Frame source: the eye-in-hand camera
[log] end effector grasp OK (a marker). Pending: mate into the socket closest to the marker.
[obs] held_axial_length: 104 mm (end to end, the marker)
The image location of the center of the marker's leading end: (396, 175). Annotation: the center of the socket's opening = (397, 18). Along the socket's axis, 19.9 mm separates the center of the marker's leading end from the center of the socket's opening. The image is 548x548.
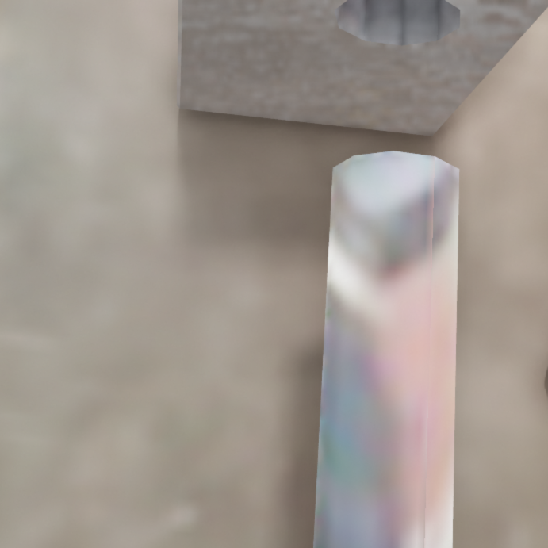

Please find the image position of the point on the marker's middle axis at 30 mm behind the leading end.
(387, 448)
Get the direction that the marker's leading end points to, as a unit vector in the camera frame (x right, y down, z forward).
[0.04, -0.97, 0.23]
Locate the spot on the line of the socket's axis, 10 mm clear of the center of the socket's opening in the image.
(395, 100)
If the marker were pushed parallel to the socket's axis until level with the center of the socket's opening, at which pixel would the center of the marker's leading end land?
(402, 5)
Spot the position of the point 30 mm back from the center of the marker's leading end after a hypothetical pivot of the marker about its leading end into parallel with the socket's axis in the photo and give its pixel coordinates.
(387, 448)
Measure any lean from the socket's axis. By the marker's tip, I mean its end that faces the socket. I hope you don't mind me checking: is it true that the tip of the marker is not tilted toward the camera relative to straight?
Yes
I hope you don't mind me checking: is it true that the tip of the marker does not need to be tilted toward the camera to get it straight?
No
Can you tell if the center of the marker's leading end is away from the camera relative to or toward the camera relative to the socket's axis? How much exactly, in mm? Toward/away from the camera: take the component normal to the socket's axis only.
toward, 3.3 mm
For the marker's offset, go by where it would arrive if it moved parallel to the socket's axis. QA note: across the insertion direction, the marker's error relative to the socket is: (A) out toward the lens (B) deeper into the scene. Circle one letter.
A
